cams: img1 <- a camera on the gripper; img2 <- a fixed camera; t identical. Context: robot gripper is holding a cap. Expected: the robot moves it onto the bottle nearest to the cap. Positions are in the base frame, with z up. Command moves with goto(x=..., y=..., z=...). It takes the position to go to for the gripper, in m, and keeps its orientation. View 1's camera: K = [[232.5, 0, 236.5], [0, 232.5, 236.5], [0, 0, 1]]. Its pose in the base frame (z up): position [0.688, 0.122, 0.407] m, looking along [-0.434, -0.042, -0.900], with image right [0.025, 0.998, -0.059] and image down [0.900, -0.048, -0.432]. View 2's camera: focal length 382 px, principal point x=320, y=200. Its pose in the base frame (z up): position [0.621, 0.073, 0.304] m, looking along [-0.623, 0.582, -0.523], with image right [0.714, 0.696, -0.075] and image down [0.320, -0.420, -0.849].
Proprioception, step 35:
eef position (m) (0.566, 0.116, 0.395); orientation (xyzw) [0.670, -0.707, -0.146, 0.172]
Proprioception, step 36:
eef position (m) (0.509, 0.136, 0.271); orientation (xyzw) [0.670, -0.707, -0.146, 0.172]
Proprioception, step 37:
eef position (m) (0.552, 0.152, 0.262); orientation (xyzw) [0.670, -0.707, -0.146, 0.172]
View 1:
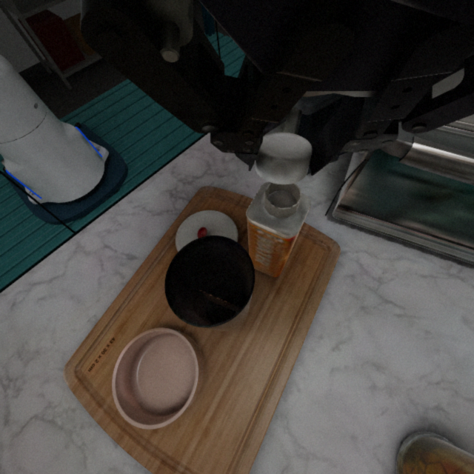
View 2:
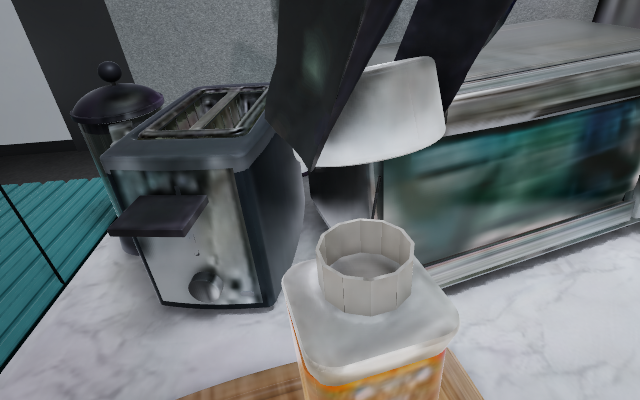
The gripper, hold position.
goto(x=0.552, y=0.152, z=0.262)

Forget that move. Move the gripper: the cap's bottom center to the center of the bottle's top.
goto(x=0.543, y=0.160, z=0.216)

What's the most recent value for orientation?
[0.670, -0.707, -0.146, 0.172]

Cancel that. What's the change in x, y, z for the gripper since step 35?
(-0.014, 0.036, -0.133)
